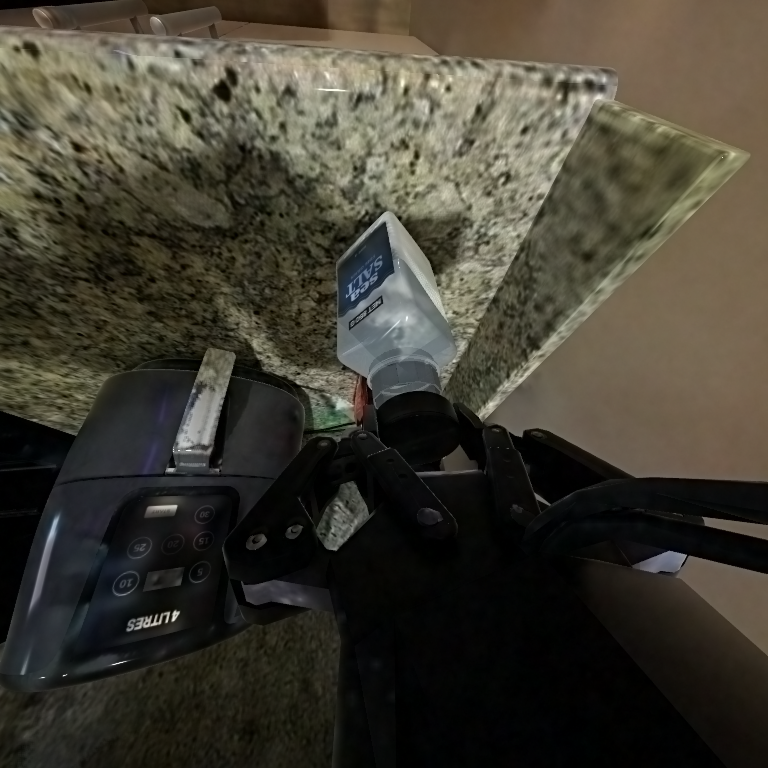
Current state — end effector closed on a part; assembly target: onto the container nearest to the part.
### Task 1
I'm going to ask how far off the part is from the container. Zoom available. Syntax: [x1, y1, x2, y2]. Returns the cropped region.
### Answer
[340, 350, 470, 480]
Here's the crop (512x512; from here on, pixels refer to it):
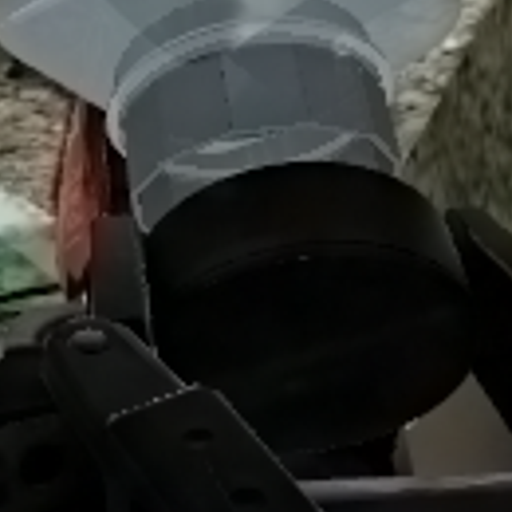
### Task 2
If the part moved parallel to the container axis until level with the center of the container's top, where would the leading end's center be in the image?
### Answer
(277, 194)
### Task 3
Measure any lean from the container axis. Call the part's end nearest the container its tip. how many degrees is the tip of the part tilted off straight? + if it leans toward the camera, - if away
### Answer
-16°
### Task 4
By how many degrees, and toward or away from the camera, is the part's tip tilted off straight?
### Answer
16 degrees, away from the camera.
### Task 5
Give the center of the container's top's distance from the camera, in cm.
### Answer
17.2 cm
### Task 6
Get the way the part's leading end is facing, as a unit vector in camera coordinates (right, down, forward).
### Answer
[-0.06, -0.68, 0.73]
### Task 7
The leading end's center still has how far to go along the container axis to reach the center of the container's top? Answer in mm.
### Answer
15.3 mm
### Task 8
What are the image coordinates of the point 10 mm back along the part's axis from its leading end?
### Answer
(300, 321)
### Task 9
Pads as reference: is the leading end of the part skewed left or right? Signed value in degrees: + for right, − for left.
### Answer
0
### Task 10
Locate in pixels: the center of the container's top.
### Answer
(266, 196)
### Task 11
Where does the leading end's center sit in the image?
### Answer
(291, 273)
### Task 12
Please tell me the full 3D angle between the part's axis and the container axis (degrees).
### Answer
16
